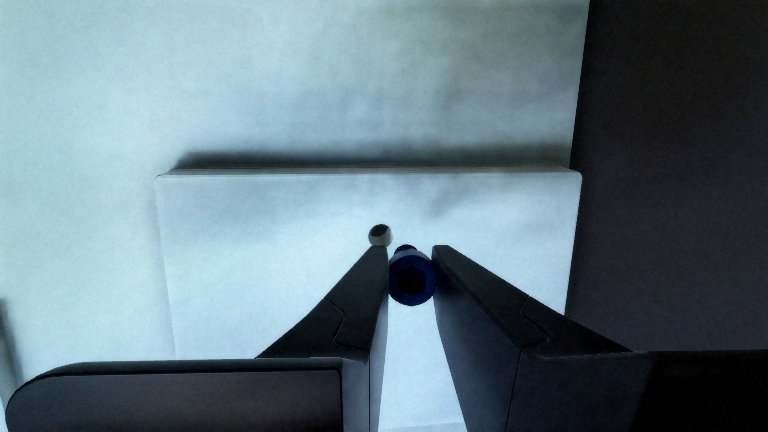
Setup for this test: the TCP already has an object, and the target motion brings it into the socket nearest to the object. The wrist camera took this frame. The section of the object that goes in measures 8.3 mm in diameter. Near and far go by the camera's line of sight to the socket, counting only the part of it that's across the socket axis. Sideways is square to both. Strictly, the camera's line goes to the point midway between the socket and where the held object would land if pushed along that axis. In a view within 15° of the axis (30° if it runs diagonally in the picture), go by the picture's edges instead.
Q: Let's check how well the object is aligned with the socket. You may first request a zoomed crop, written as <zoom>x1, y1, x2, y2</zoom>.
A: <zoom>330, 200, 470, 340</zoom>
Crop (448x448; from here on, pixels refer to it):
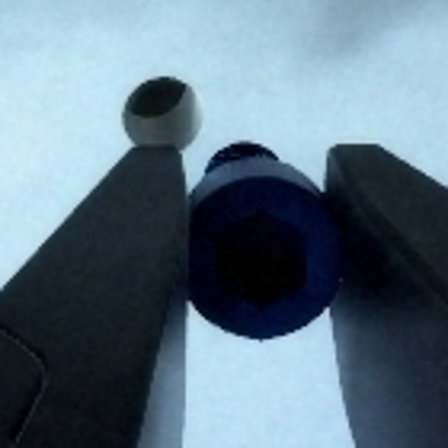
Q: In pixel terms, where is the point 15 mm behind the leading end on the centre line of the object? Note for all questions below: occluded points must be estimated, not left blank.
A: (252, 218)
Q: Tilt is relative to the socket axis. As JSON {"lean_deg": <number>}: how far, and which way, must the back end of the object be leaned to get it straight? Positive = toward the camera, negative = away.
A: {"lean_deg": -11}
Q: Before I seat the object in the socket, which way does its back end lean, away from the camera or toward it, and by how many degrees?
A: Toward the camera, by 11 degrees.
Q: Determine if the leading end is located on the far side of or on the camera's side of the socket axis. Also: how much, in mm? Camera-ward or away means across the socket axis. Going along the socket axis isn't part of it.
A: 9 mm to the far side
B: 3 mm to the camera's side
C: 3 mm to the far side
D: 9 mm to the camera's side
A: C
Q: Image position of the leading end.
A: (244, 182)
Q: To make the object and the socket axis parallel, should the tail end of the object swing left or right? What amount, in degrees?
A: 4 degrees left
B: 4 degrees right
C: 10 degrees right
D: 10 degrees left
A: B
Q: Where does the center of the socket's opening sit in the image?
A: (163, 116)
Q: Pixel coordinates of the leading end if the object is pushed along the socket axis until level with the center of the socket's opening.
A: (211, 119)
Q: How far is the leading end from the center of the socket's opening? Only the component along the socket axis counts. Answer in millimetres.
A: 21 mm
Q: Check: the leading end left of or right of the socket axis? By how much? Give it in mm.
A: 5 mm right
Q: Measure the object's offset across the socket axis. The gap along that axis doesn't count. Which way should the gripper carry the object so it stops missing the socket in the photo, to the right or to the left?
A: It should carry it to the left.
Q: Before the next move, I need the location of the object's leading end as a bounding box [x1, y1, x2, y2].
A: [201, 140, 287, 224]
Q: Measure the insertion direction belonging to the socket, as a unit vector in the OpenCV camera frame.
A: [-0.13, -0.25, 0.96]
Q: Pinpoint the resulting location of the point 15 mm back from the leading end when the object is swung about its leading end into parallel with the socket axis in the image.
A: (274, 242)
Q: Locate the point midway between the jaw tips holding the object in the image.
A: (236, 204)
